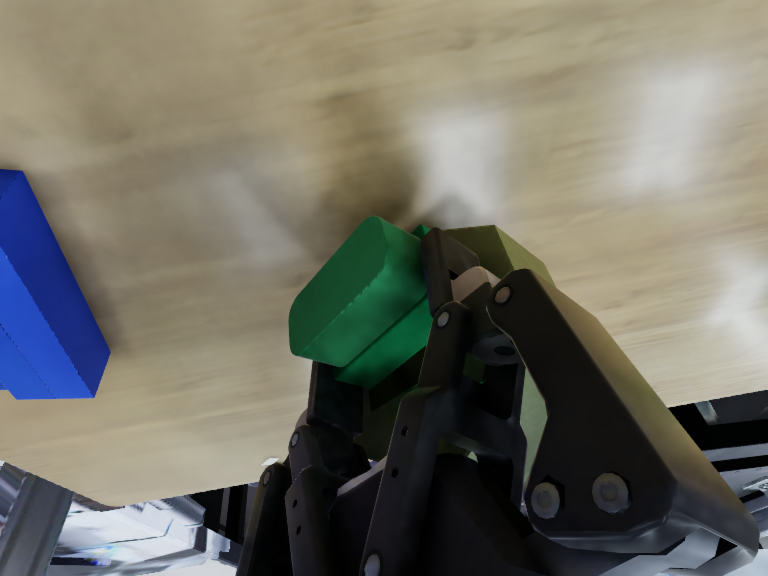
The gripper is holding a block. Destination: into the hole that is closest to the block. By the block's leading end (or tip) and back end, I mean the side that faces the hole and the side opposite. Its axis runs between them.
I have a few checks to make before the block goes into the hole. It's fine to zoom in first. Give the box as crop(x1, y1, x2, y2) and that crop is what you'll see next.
crop(240, 110, 580, 450)
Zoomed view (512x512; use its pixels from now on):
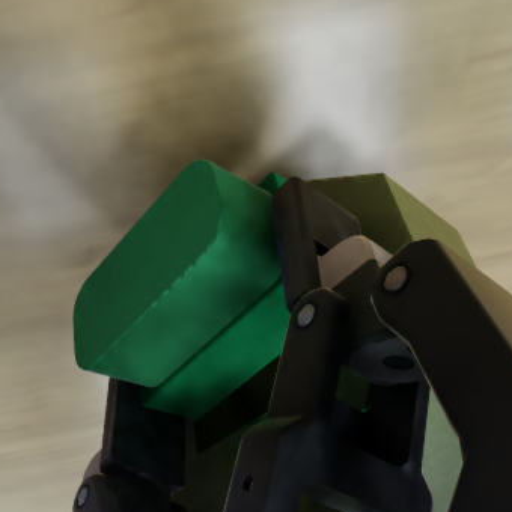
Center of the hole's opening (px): [269, 349]
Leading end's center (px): [258, 313]
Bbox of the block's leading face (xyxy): [180, 198, 362, 421]
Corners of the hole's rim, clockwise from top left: [187, 357], [346, 236], [382, 338], [197, 455]
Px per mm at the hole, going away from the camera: 2.5
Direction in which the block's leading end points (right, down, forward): [0.76, 0.31, 0.56]
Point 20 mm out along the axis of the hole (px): [214, 324]
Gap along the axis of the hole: 5.5 mm
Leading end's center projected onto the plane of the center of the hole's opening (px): [272, 320]
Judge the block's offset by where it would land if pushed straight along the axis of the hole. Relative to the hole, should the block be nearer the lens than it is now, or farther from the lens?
Nearer
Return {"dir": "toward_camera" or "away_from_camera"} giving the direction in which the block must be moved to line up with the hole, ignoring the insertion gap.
{"dir": "toward_camera"}
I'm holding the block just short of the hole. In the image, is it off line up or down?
up
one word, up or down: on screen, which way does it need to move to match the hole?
down
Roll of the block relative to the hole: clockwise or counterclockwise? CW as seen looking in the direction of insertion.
Counterclockwise
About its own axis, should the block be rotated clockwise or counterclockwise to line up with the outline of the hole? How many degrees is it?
2.1 degrees clockwise
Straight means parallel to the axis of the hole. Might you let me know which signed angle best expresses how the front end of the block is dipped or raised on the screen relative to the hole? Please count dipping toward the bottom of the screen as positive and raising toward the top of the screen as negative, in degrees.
-4.3°
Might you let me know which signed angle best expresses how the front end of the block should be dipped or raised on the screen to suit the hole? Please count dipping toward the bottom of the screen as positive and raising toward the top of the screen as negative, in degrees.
+4.3°
